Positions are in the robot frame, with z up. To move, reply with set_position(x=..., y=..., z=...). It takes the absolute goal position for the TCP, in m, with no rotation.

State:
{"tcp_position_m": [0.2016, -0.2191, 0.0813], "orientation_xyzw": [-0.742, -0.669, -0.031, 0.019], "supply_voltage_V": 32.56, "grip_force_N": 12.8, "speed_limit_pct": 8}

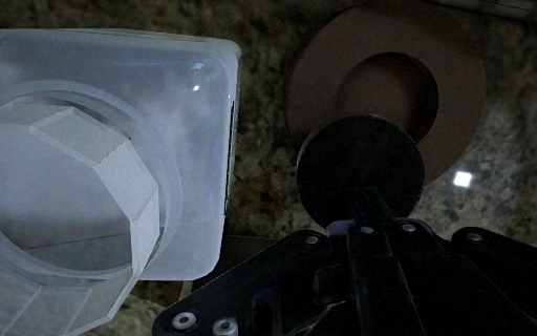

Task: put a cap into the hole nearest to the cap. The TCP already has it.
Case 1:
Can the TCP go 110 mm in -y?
set_position(x=0.2016, y=-0.3291, z=0.0813)
